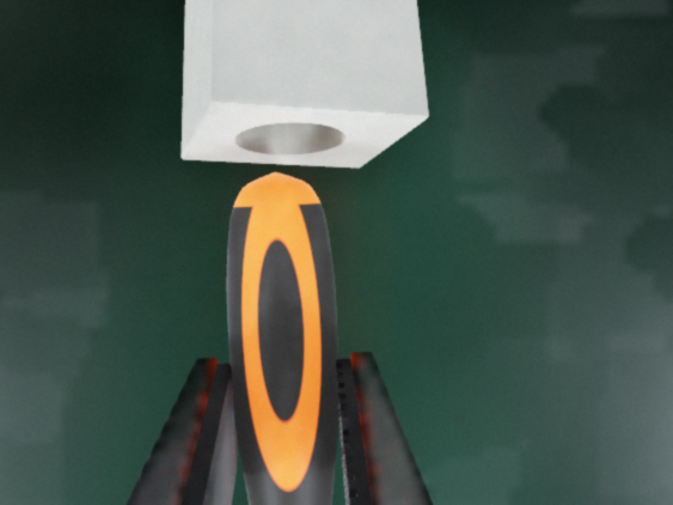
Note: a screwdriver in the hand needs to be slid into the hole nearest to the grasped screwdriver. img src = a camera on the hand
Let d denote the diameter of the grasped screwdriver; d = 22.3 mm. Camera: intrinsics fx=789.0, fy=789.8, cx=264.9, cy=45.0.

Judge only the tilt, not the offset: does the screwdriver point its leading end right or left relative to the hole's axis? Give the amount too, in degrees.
1° left
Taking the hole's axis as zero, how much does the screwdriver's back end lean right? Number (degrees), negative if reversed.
1
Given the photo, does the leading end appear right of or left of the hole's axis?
Left
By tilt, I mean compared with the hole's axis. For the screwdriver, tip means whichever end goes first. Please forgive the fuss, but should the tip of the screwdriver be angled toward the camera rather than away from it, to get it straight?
No
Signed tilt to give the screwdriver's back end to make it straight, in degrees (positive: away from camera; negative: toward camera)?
-12°
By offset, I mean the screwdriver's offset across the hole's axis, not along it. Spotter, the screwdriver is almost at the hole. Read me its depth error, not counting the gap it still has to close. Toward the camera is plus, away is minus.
-3 mm
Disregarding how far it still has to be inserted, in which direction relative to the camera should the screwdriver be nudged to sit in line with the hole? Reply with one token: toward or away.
toward
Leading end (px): [275, 171]
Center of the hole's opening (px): [289, 139]
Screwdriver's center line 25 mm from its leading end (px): [280, 295]
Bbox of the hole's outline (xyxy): [234, 122, 345, 154]
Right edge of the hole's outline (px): [345, 138]
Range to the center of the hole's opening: 16.8 cm
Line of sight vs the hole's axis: 73°
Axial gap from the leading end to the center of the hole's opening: 6 mm
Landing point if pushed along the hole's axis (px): [274, 143]
